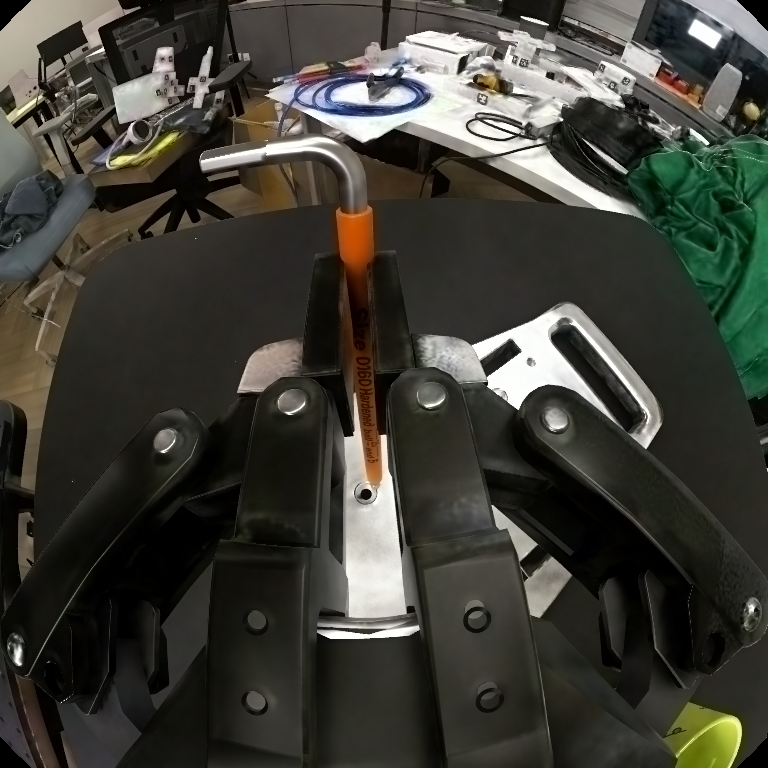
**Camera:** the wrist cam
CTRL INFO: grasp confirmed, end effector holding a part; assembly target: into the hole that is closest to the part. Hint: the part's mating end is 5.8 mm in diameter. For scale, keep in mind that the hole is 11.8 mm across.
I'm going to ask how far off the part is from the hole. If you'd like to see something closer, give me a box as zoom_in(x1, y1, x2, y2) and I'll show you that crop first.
zoom_in(340, 440, 440, 540)
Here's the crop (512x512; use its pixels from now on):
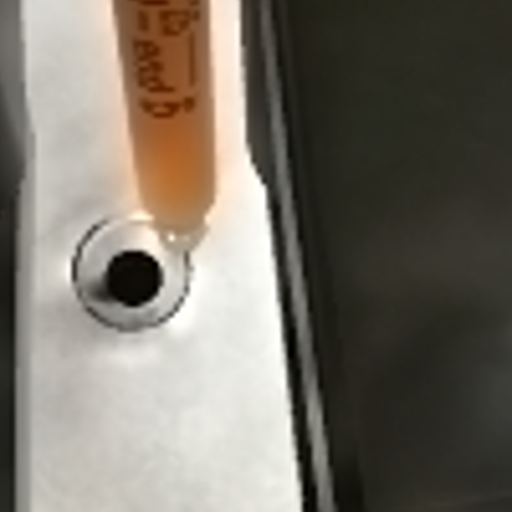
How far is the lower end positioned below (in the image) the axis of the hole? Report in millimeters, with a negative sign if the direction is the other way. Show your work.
Lower end at (181, 235), hole at (132, 271)
Gap along the axis ≈ 15.7 mm
Pushed straight in, it lands at (181, 253)
Its miss has a component of 18.9 px up in the image
Scale that way ≈ 9.07 px/mm
Offset = 18.9 / 9.07 = 2.1 mm
So: -2.1
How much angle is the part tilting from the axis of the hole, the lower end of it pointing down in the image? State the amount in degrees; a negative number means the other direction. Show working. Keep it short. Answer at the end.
Lower end at (181, 235)
30 mm back along its center line: (168, 100)
If it were straight, that would be at (182, 189)
The difference has a component of 91.9 px up in the image
At about 11.49 px/mm, that's 91.9 / 11.49 = 8.0 mm
Its upper end leans asin(8.0 / 30) = 15° that way, so its lower end points down in the image
So: 15
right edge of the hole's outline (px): (187, 272)
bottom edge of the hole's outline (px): (131, 326)
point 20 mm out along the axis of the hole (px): (126, 249)
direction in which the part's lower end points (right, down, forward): [0.02, 0.63, 0.78]
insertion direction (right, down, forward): [-0.02, 0.40, 0.92]
